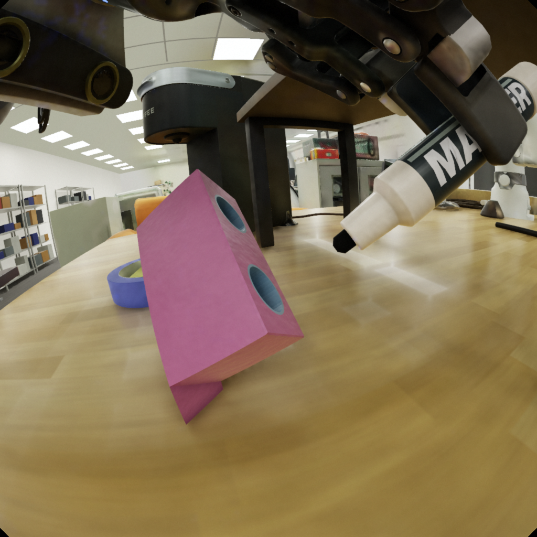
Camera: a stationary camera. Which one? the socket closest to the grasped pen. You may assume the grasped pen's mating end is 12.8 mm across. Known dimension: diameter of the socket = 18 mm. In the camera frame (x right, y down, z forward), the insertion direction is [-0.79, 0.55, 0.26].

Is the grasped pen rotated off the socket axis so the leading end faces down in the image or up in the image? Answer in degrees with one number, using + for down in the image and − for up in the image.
3.5
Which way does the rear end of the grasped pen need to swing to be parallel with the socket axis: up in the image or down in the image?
Down
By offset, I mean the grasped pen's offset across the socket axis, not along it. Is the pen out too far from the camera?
No
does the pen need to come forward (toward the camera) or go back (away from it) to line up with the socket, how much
back, 5.9 mm
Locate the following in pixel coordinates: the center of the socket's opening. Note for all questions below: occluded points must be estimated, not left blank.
(266, 288)
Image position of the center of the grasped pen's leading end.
(335, 248)
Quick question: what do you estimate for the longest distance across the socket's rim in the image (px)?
54
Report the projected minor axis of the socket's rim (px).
16
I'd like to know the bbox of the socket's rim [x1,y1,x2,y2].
[249, 266, 282, 312]
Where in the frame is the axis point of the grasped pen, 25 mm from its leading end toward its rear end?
(399, 197)
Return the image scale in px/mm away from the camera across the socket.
0.9
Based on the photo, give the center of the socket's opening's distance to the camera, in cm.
8.6 cm
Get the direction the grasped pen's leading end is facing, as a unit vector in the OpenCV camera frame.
[-0.75, 0.60, 0.28]
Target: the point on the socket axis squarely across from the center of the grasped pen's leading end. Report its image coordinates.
(332, 244)
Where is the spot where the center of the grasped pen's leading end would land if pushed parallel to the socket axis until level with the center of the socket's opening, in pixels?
(264, 296)
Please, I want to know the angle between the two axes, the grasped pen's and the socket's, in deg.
3.8
